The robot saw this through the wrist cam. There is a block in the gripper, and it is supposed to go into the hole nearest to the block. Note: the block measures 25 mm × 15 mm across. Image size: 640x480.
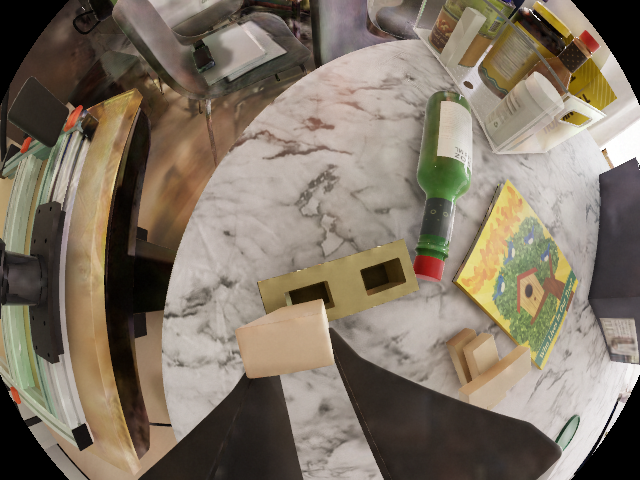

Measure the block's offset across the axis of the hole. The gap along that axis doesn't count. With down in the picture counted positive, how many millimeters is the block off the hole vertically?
9 mm

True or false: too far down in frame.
True

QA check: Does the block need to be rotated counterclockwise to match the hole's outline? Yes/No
Yes

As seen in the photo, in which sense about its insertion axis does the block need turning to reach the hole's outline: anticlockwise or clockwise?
anticlockwise

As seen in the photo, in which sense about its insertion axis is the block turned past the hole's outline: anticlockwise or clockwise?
clockwise

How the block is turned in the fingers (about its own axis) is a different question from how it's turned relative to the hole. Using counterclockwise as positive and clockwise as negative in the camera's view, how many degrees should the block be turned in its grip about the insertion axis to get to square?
+6°

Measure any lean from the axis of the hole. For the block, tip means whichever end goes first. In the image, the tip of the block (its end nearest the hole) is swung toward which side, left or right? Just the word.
right

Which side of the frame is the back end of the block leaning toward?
Left

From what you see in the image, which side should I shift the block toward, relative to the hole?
The right

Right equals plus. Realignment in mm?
3 mm
